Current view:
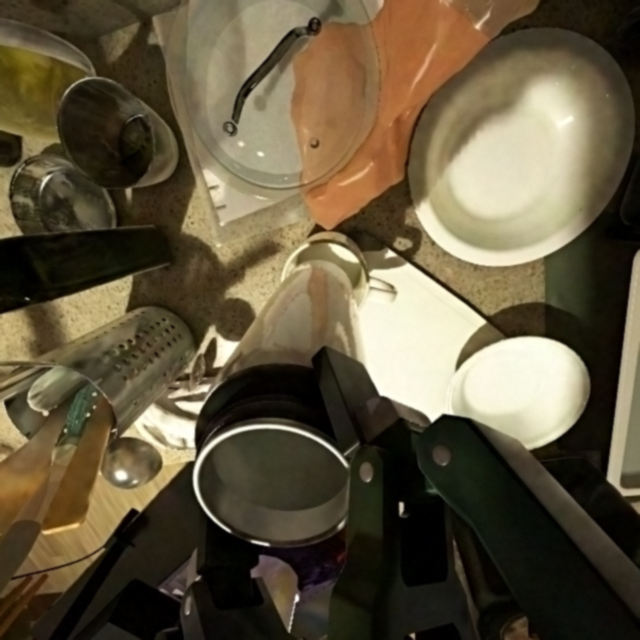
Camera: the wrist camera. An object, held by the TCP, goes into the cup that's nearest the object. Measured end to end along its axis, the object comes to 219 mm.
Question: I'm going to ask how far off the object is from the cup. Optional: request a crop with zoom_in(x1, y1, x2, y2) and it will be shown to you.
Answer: zoom_in(190, 230, 480, 520)
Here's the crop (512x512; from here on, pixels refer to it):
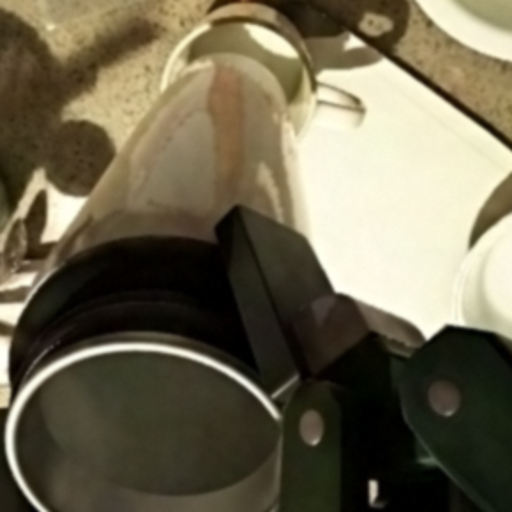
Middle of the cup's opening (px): [238, 96]
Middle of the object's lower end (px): [224, 115]
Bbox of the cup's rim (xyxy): [168, 23, 309, 164]
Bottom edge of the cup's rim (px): [238, 164]
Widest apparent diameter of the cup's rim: 144 px
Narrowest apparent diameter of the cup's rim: 140 px
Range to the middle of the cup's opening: 33.0 cm
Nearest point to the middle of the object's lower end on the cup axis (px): [235, 108]
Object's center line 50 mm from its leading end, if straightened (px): [216, 144]
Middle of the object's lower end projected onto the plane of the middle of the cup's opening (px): [228, 103]
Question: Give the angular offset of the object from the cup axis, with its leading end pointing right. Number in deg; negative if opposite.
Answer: -1
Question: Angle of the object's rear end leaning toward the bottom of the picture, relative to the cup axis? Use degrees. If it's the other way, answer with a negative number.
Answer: 1
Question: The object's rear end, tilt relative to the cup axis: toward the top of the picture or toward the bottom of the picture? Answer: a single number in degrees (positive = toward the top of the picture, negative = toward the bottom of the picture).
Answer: -1
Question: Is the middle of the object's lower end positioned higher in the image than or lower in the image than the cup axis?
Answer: Lower
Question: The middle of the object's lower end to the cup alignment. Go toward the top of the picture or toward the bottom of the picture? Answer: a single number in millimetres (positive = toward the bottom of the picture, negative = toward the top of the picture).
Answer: -4.2
